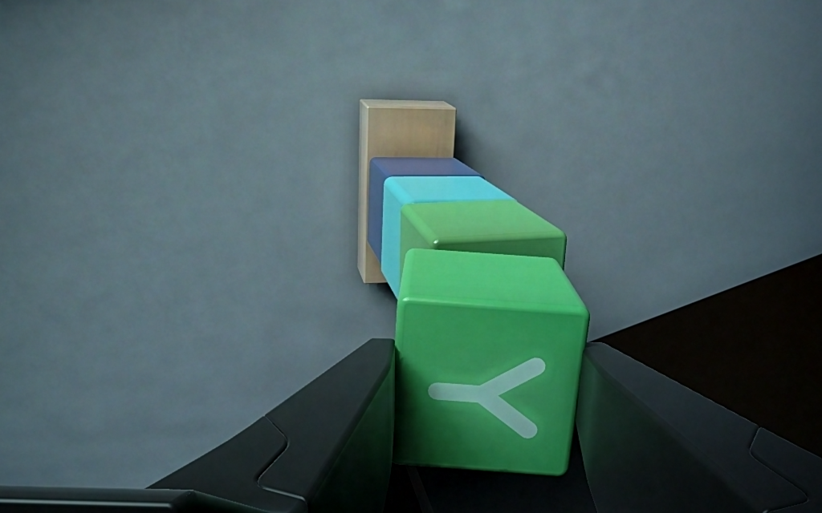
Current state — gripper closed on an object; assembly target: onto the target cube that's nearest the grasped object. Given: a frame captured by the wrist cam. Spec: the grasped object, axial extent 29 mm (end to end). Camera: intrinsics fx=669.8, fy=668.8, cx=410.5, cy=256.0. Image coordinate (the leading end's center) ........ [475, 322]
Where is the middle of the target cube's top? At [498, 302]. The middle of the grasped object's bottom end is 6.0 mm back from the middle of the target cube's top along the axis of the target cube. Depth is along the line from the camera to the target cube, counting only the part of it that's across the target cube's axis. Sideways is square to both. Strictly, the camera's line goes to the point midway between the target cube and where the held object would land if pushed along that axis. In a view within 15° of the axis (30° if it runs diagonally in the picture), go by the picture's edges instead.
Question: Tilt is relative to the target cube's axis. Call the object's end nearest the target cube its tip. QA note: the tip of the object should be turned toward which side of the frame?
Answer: Left
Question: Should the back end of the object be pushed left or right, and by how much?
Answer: Right, 10°
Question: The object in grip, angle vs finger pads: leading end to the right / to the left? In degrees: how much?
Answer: 0°
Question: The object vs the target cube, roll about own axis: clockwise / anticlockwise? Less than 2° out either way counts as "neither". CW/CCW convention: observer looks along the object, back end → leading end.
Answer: Clockwise
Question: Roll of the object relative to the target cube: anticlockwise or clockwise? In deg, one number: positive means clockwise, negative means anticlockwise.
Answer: 3
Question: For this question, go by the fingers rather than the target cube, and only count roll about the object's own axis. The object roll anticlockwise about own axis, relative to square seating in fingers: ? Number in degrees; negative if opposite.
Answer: -3
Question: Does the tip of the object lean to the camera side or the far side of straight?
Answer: It leans to the far side, by 13°.
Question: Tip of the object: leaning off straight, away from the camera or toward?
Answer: Away
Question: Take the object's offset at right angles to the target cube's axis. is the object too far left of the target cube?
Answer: yes
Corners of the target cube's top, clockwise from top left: [431, 239], [570, 231], [557, 359], [427, 372]
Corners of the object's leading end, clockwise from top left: [406, 246], [558, 256], [541, 395], [397, 384]
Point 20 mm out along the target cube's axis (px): [537, 345]
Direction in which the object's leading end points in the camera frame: [0.04, -0.27, 0.96]
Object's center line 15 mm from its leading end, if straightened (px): [502, 357]
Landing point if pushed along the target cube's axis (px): [466, 310]
